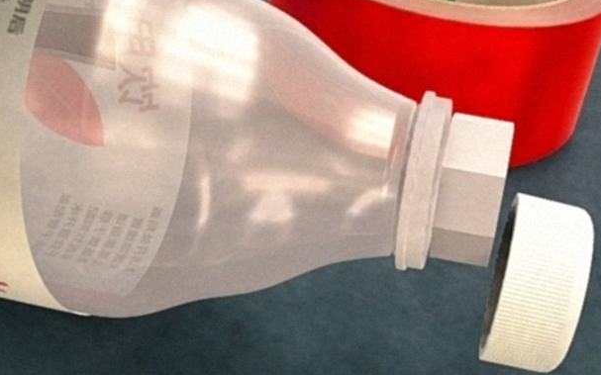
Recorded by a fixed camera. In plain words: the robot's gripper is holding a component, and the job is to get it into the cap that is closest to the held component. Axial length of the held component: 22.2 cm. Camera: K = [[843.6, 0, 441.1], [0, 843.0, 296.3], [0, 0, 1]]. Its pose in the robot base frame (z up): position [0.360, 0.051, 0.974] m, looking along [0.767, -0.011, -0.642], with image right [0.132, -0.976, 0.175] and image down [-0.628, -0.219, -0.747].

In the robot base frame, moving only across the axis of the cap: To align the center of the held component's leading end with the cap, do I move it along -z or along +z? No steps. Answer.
-z
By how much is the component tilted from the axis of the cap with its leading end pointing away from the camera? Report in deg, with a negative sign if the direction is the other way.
-2
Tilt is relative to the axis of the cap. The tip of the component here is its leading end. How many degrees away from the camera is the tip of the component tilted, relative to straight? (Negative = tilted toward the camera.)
-2°
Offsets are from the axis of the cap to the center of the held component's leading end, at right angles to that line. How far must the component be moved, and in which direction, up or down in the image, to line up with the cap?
15 mm down
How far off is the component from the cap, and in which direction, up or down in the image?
15 mm up
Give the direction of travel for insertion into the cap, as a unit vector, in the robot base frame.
[0.00, -1.00, 0.00]
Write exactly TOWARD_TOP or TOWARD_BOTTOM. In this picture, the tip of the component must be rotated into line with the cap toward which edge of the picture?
TOWARD_BOTTOM
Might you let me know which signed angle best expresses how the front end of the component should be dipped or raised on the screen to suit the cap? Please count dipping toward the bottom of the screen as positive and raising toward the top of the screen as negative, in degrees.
+3°
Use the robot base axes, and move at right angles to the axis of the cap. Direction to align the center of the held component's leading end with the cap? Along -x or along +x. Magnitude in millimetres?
-x, 4 mm
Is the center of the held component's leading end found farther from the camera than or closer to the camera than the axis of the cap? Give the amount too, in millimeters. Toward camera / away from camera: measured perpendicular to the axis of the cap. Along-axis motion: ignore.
Unclear from this view: somewhere between 7 mm closer and 3 mm farther. A closer look or another angle would help.
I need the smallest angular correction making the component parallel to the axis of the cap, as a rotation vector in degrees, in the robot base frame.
[3, 0, 0]
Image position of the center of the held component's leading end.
[501, 194]
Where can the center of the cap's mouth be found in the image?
[498, 276]
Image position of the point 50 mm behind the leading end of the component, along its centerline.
[227, 147]
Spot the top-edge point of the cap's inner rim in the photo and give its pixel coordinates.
[515, 203]
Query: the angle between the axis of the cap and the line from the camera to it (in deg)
86 degrees
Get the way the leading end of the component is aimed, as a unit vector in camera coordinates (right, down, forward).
[0.98, 0.17, -0.03]
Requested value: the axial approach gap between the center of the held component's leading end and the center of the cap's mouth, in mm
3 mm
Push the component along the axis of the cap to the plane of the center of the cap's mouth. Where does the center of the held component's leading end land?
[518, 198]
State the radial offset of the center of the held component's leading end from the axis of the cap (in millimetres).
16 mm
